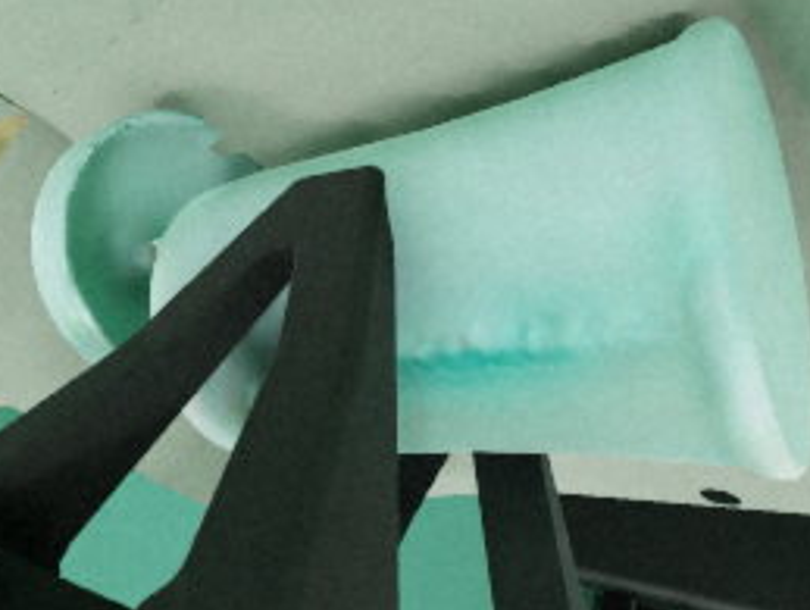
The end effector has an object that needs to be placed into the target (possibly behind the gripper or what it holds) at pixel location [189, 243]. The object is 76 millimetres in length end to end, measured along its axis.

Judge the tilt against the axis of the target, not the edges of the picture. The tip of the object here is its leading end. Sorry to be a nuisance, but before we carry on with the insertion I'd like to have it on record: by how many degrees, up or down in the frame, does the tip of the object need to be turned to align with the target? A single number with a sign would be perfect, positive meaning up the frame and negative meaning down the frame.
-2.2°
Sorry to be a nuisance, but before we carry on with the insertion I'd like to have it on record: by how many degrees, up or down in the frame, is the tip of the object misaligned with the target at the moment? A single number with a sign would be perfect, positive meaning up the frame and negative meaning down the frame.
+2.2°
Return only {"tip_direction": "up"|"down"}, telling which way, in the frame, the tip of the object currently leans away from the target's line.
{"tip_direction": "up"}
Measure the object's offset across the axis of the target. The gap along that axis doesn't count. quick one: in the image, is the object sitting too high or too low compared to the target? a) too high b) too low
b
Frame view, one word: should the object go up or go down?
up
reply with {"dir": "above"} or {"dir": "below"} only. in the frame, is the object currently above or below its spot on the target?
{"dir": "below"}
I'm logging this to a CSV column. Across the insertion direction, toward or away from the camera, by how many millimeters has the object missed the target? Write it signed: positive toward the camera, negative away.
-2.0
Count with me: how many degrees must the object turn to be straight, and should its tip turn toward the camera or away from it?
11.4 degrees, away from the camera.
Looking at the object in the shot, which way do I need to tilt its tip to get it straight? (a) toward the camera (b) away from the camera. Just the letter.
b
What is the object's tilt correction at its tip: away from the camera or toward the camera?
The tip needs 11.4° away from the camera.
